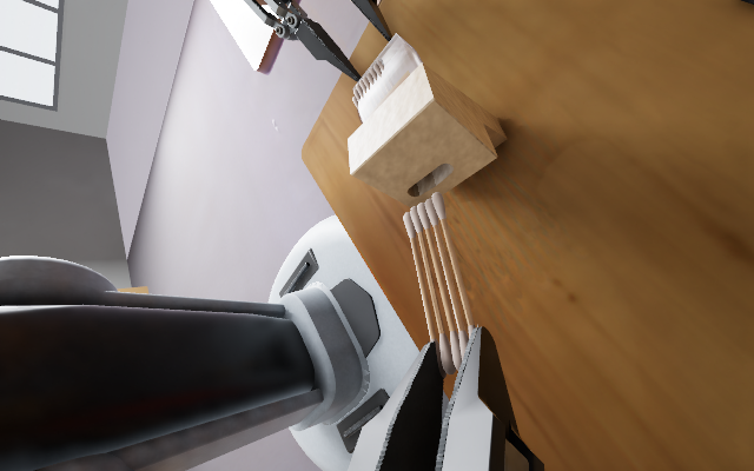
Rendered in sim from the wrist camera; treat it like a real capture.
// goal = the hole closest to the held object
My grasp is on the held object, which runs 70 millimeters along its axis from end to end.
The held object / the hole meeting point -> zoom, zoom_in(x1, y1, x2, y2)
zoom_in(270, 120, 530, 380)
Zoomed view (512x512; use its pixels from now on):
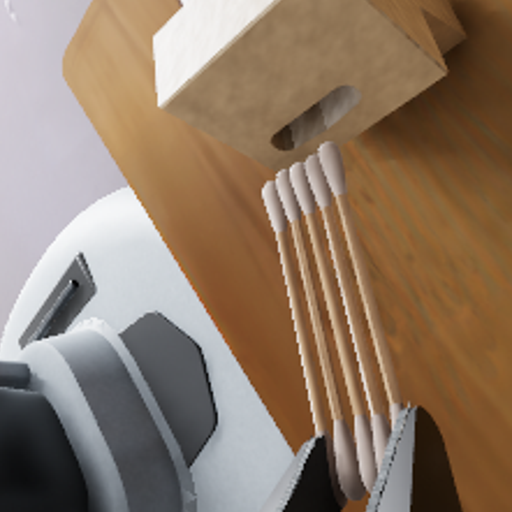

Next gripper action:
Tilt the held object's back end 5 degrees toward the camera, pivoting on its leading end. Move the held object 5.8 mm right and 2.8 mm away from the camera. Then push it straight in.
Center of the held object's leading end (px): (299, 161)
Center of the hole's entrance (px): (315, 120)
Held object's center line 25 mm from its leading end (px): (323, 262)
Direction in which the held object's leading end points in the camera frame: [-0.12, -0.87, 0.48]
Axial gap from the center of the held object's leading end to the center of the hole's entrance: 12.6 mm
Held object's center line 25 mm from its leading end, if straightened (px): (321, 257)
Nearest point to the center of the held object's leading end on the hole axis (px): (326, 162)
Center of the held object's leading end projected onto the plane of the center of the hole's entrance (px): (289, 119)
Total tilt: 5 degrees
